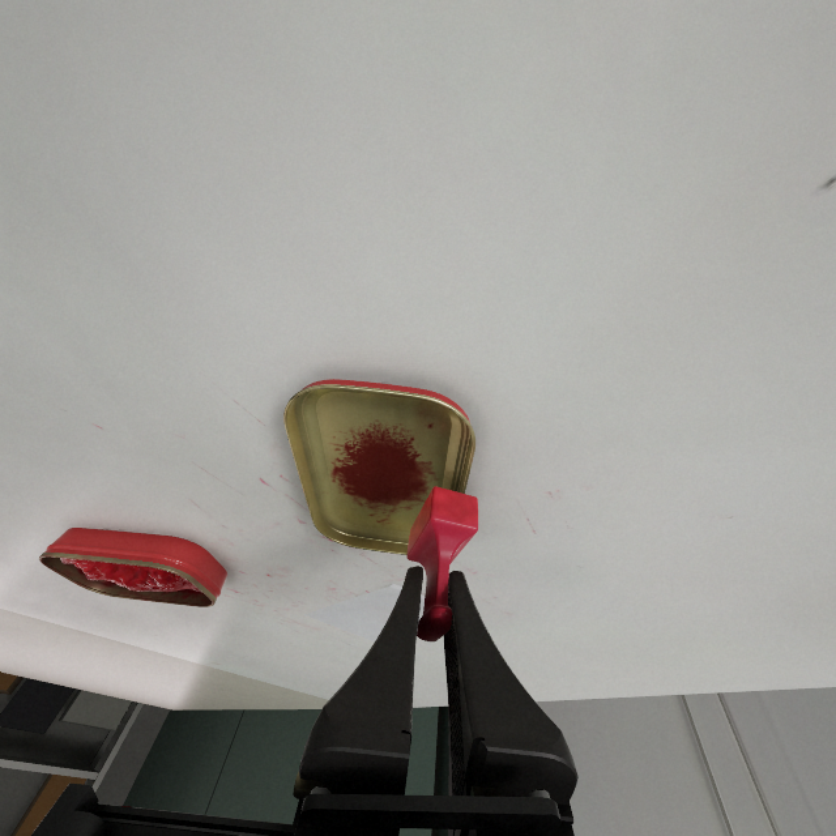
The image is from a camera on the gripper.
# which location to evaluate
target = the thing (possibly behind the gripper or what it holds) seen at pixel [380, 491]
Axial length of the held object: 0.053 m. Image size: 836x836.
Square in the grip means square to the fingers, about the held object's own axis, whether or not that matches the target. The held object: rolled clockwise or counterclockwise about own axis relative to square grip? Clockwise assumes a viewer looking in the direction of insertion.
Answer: clockwise

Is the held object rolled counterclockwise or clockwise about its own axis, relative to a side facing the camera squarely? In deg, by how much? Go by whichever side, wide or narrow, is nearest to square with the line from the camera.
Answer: clockwise, 16 deg

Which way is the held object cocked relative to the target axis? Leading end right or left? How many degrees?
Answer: 0 deg

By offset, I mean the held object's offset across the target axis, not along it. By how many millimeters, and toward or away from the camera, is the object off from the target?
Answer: 6 mm toward the camera.
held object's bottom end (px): (441,513)
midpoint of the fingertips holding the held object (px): (432,592)
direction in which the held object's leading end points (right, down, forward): [0.11, -0.68, 0.73]
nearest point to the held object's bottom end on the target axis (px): (376,509)
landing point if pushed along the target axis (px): (443,495)
